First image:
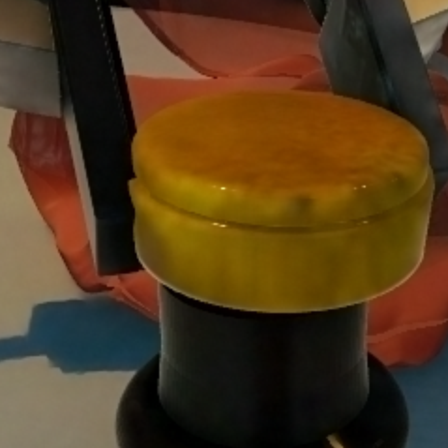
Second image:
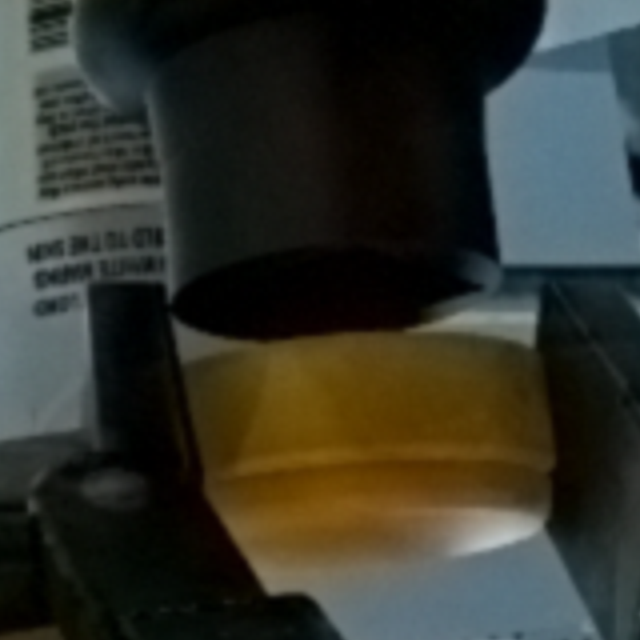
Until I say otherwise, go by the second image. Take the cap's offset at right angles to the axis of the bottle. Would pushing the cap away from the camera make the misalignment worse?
Yes
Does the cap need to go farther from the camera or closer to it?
Closer to the camera, by 6.2 mm.
